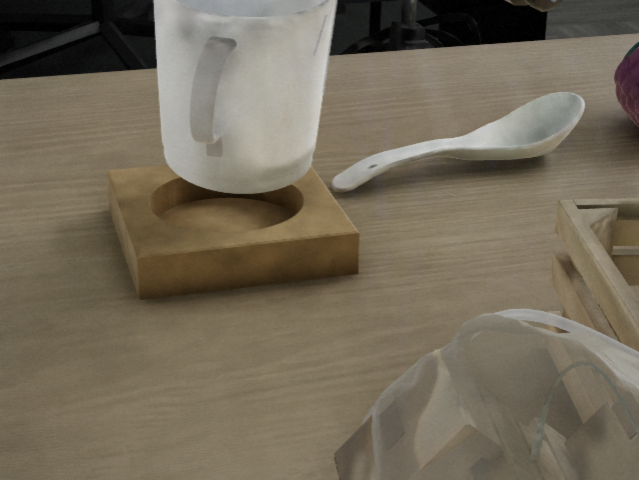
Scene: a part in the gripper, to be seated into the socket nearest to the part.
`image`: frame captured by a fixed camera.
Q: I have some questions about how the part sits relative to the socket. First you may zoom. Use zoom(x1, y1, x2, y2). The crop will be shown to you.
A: zoom(60, 0, 400, 340)
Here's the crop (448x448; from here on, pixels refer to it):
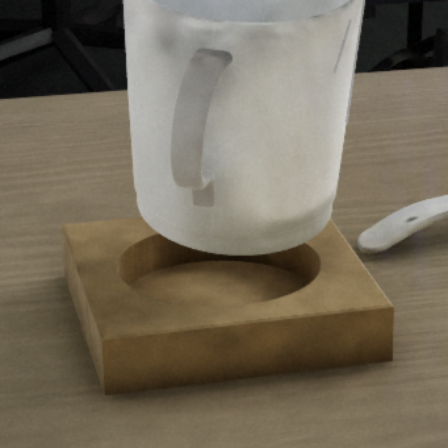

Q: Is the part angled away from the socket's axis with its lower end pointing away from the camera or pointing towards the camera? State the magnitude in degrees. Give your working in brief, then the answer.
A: If it were straight, the part would be seen about 68° from end-on
It's seen about 58° from end-on
Its top leans 68 - 58 = 10° towards the camera, so its lower end points away from the camera
Answer: 10° away

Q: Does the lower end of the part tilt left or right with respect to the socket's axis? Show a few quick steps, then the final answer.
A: Lower end at [234, 202]
50 mm back along its center line: [240, 67]
If it were straight, that would be at [231, 56]
The difference has a component of 8.3 px right
At about 3.16 px/mm, that's 8.3 / 3.16 = 2.6 mm
Its top leans asin(2.6 / 50) = 3° that way, so its lower end points left
Answer: left

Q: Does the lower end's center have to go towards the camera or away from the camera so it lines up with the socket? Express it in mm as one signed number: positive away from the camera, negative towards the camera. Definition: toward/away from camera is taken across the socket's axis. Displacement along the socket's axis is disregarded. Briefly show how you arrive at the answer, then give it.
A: Lower end at [234, 202], socket at [219, 263]
Gap along the axis ≈ 19.3 mm
Pushed straight in, it lands at [235, 256]
Its miss has a component of 6.7 px away from the camera
Scale that way ≈ 1.21 px/mm
Offset = 6.7 / 1.21 = 5.5 mm
Answer: -5.5

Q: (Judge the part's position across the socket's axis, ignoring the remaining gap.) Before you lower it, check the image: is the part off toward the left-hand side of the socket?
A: No

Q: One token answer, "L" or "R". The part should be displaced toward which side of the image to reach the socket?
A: L
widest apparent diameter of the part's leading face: 195 px
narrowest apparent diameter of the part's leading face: 101 px
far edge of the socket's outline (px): [219, 224]
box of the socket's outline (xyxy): [117, 225, 321, 306]
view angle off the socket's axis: 66°
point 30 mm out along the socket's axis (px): [217, 179]
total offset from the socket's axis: 7.8 mm
